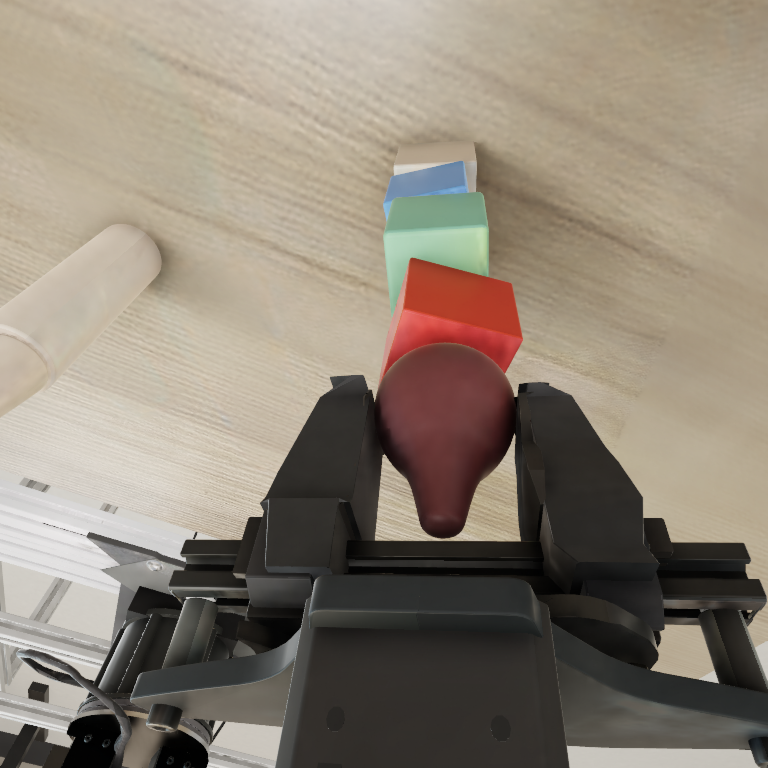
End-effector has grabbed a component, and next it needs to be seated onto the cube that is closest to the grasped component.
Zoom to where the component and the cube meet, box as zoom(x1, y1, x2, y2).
zoom(280, 310, 590, 620)
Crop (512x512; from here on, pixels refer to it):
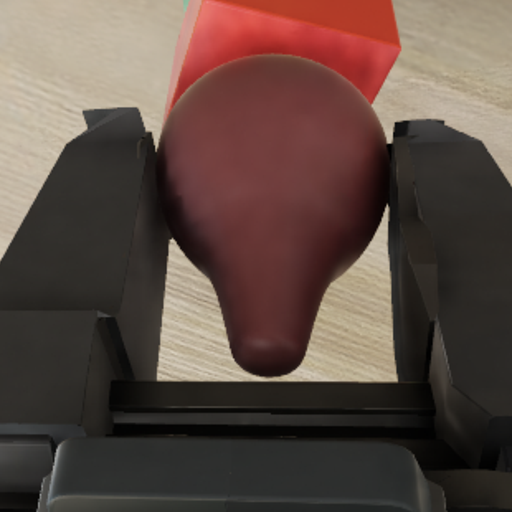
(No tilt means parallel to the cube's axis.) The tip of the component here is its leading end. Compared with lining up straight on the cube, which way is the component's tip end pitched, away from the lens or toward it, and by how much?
Toward the lens, 3°
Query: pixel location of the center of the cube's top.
(272,101)
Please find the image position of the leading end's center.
(272,129)
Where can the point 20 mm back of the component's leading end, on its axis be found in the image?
(270,230)
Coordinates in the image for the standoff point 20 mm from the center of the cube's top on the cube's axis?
(272,188)
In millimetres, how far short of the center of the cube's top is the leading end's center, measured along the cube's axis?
7 mm
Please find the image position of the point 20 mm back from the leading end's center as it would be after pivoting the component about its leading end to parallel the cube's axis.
(271,223)
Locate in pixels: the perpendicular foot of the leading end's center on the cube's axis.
(272,128)
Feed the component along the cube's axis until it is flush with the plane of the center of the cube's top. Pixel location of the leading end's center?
(272,102)
